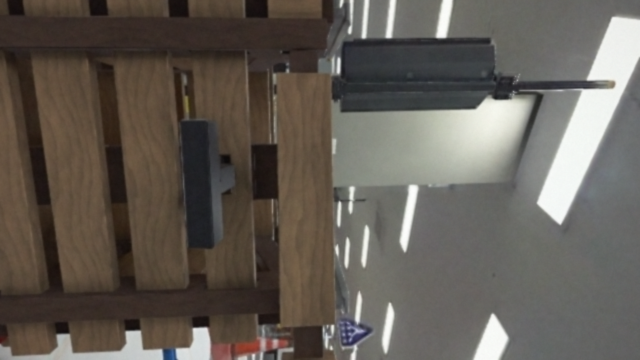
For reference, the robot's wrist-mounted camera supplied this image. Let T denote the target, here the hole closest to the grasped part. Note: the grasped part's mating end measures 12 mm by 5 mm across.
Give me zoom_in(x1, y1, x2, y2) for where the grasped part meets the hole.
zoom_in(230, 30, 370, 170)
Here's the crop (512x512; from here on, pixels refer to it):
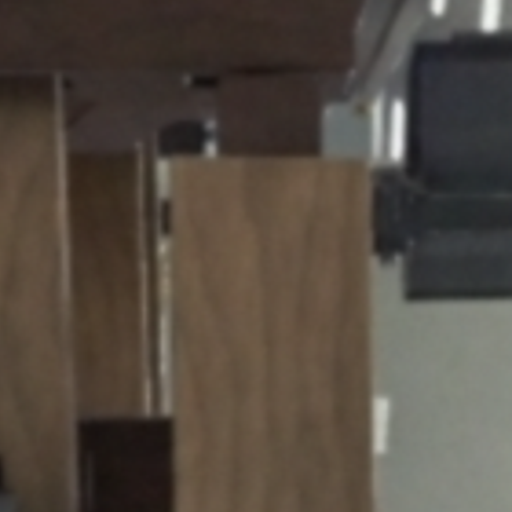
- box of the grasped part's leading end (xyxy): [216, 71, 318, 87]
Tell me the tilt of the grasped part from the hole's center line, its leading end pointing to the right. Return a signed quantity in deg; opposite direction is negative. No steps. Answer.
0
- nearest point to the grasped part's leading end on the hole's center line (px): [251, 89]
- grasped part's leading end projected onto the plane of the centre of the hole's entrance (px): [267, 72]
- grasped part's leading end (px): [267, 79]
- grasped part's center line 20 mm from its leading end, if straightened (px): [270, 260]
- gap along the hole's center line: 0.7 mm
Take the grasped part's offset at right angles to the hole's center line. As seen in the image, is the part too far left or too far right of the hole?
Too far right
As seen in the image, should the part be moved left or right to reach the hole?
Left
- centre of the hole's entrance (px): [251, 82]
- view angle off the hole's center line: 79°
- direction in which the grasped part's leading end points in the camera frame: [-0.02, -1.00, 0.02]
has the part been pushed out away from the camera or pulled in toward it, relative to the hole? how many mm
pulled in toward the camera, 5.4 mm
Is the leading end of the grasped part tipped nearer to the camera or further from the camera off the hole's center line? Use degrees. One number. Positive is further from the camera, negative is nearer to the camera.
11
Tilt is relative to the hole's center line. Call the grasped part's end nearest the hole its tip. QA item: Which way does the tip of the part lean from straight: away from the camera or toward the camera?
The tip leans 11° away from the camera.
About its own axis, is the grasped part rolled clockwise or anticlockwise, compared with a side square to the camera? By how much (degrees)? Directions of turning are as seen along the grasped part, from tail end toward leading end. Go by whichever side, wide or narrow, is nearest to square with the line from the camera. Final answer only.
1° clockwise
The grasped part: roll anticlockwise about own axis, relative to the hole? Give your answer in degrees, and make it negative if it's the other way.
0
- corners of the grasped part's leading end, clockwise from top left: [216, 71], [318, 72], [316, 87], [217, 86]
